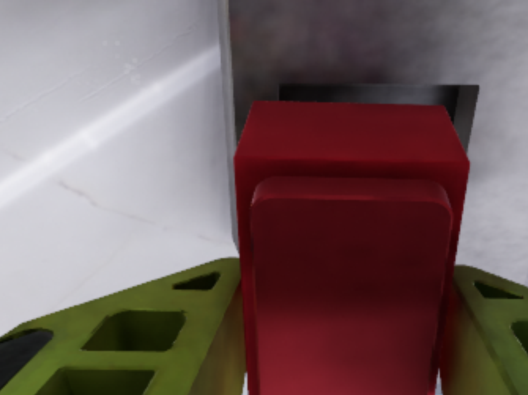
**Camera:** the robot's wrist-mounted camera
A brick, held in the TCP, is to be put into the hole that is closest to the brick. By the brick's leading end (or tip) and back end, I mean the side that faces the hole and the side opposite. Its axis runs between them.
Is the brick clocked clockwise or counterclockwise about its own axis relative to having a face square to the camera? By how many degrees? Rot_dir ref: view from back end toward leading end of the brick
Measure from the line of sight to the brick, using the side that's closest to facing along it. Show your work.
Across its leading end, its midline runs from [258, 254] to [426, 258]
Square to the camera, that would run from [259, 257] to [426, 254]
So it's rolled about 3° clockwise
So: Clockwise, 3 degrees

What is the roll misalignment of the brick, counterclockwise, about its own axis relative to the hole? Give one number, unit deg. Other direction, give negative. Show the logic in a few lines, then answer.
Across its leading end, its midline runs from [258, 254] to [426, 258]
Matched to the hole, that would run from [258, 253] to [425, 258]
So it's rolled about 1° counterclockwise
So: 1

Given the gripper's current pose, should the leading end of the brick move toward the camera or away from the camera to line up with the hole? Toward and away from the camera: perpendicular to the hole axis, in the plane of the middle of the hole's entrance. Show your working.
Leading end at [342, 256], hole at [366, 232]
Gap along the axis ≈ 9.1 mm
Pushed straight in, it lands at [338, 224]
Its miss has a component of 11.8 px toward the camera
Scale that way ≈ 3.71 px/mm
Offset = 11.8 / 3.71 = 3.2 mm
So: Away

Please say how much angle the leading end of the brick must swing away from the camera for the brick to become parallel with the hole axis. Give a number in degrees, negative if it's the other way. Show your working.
If it were straight, the brick would be seen about 44° from end-on
It's seen about 39° from end-on
Its back end leans 44 - 39 = 5° toward the camera, so its leading end points away from the camera
So: -5

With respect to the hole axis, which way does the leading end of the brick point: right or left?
Right

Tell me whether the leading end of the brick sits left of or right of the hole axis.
Left
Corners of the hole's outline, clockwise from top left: [277, 83], [480, 84], [431, 340], [280, 345]
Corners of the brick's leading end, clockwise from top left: [252, 100], [445, 104], [411, 375], [263, 372]
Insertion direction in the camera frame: [-0.07, -0.49, 0.87]
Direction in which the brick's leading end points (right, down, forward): [0.00, -0.43, 0.90]
